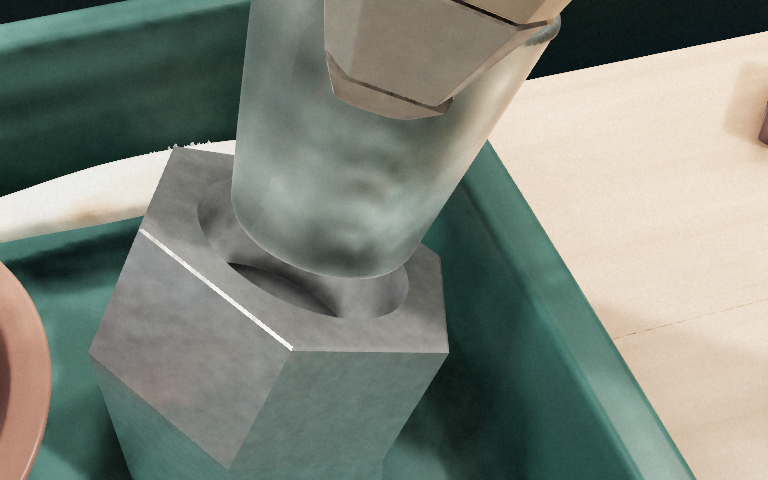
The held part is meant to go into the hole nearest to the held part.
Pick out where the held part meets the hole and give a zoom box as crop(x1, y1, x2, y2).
crop(130, 0, 540, 410)
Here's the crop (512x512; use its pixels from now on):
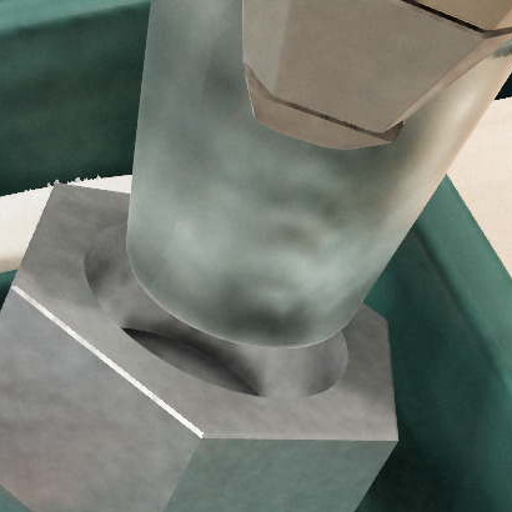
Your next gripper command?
Swing the held part's tail end 6.3° right and 5.6° to the far side, pivoting on its leading end. Shift the held part 1 mm left and 6 mm to the near side. Then guide it straight in.
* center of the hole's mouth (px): [220, 304]
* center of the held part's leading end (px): [240, 277]
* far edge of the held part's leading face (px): [266, 224]
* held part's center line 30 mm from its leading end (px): [278, 169]
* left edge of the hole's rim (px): [90, 238]
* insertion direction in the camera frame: [-0.43, 0.78, 0.45]
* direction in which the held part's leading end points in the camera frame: [-0.31, 0.78, 0.53]
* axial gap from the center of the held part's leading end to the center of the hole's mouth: 5 mm
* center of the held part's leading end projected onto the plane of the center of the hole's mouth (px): [231, 295]
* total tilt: 8.4°
